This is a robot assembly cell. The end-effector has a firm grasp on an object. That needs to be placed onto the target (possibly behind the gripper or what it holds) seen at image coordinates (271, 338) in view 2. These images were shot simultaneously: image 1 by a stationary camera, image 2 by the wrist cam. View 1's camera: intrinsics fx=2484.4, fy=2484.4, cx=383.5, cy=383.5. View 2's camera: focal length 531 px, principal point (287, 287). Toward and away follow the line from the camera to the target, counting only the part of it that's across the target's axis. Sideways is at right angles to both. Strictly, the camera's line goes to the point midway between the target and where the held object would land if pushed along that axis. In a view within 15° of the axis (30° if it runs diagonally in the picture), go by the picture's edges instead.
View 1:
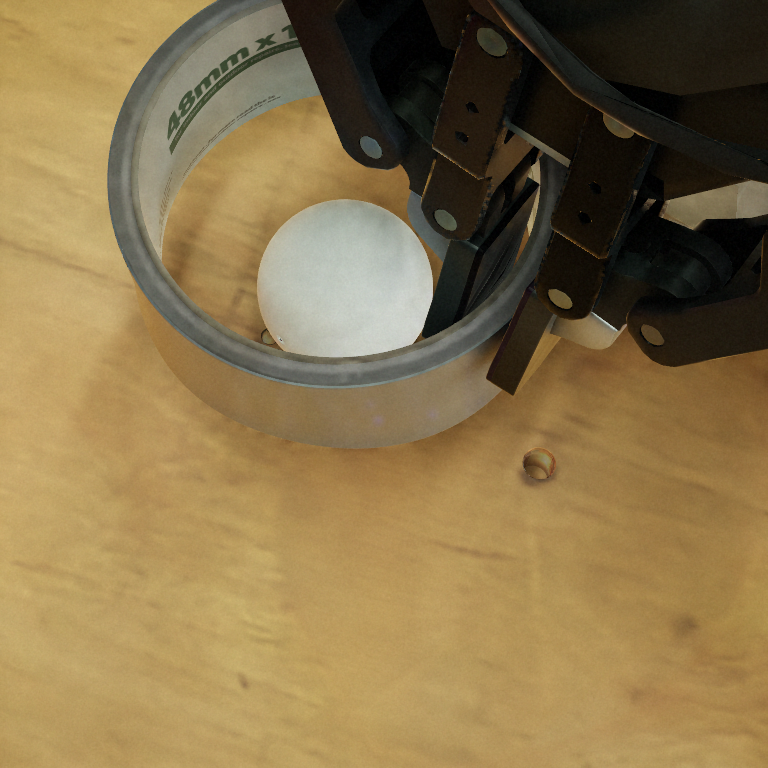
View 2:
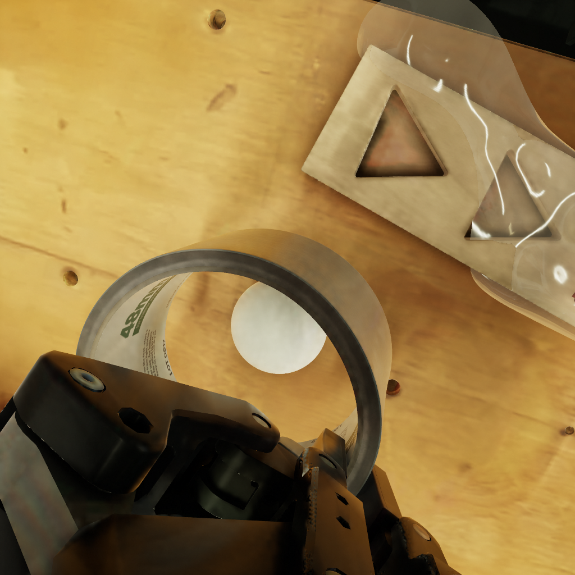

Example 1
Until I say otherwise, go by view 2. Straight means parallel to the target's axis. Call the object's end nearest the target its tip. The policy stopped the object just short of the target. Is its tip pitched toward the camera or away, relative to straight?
Its tip is pitched toward the camera.

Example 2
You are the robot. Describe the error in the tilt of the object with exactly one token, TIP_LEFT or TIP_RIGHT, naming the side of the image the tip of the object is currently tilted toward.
TIP_RIGHT

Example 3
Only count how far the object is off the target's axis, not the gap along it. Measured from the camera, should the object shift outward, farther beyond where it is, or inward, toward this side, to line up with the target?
Inward

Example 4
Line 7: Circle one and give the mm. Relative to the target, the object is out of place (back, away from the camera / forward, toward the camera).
Back, away from the camera, 1.9 mm

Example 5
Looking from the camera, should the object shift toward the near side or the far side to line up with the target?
Near side
